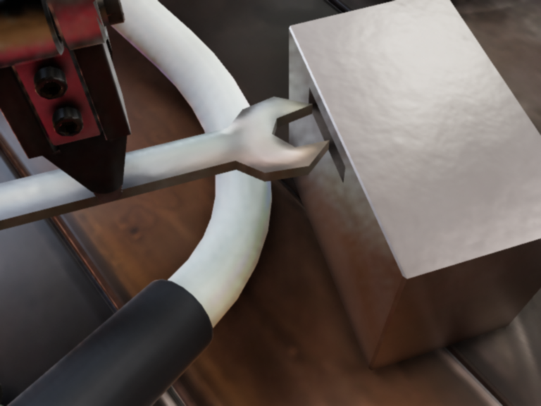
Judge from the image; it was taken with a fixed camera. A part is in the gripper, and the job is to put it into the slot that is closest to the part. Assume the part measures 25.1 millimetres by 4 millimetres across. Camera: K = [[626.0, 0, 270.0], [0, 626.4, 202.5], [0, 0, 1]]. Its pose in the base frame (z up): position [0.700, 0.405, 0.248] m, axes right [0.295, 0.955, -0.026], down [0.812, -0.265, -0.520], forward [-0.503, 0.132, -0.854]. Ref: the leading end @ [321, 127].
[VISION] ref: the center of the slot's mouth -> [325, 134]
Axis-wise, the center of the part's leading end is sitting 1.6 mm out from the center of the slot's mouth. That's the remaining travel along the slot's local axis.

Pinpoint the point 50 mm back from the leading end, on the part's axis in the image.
[138, 170]
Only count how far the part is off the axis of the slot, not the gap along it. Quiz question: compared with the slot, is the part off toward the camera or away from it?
Toward it
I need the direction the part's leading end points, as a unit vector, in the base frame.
[0.01, 1.00, -0.03]
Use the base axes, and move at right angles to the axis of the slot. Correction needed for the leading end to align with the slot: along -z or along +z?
-z
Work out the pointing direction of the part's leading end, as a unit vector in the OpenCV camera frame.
[0.96, -0.25, 0.15]
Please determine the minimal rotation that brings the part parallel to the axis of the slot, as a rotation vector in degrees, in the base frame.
[1, 0, 0]
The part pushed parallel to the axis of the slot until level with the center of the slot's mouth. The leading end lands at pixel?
[326, 125]
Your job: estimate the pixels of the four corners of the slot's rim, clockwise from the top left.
[309, 87], [345, 167], [343, 183], [308, 104]
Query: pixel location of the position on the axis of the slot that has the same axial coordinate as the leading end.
[320, 135]
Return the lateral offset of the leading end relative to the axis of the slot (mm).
4.0 mm
